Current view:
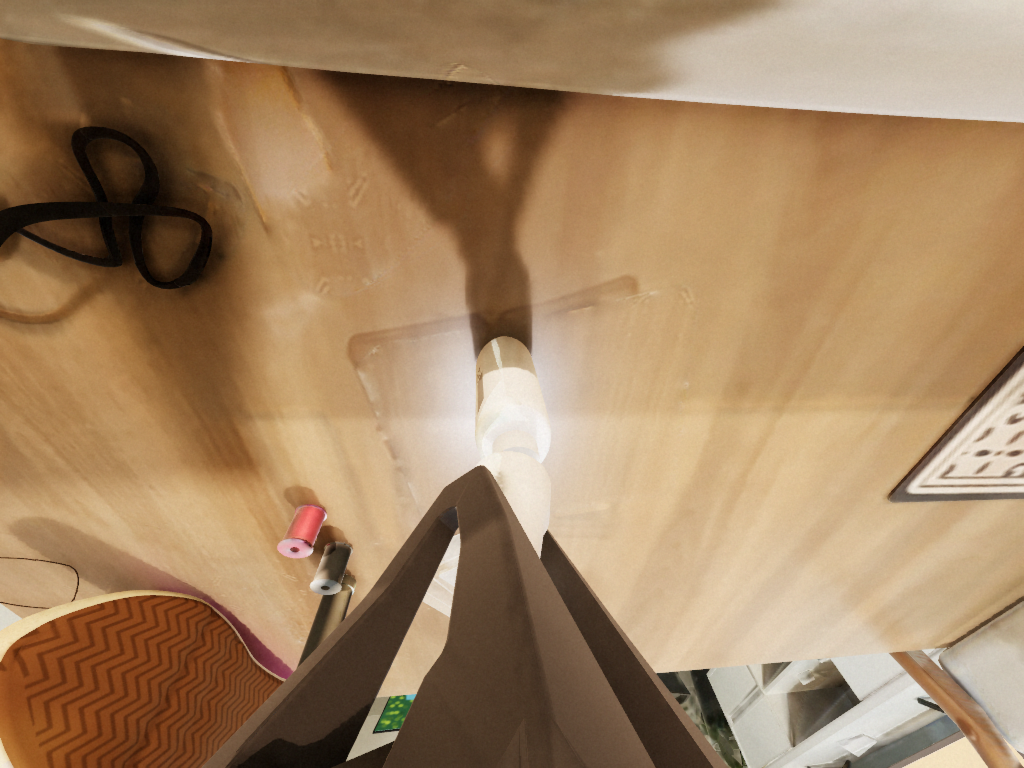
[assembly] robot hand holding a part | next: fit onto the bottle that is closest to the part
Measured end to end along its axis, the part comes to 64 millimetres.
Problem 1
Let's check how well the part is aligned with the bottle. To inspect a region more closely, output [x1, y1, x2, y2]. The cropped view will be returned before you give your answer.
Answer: [460, 430, 580, 550]
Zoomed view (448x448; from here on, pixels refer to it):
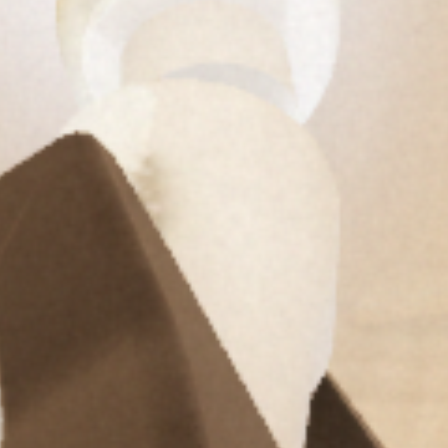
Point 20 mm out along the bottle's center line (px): [236, 324]
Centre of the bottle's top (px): [211, 129]
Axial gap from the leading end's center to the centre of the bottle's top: 8.7 mm
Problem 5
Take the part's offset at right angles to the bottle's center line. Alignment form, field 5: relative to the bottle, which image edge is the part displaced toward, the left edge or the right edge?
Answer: Left edge
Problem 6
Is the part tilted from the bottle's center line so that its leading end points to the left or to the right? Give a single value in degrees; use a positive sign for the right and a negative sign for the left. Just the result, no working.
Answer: 10
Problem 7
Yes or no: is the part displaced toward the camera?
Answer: Yes
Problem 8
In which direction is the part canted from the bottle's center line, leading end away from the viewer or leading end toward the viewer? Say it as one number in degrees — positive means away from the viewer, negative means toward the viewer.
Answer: 5
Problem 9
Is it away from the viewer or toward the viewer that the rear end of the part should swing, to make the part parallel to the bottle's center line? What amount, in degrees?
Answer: 5 degrees away
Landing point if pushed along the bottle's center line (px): [183, 115]
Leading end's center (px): [191, 192]
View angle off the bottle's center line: 46 degrees
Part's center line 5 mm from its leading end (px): [185, 238]
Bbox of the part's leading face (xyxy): [46, 75, 339, 297]
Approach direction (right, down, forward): [-0.08, -0.54, 0.84]
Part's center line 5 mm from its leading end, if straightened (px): [196, 241]
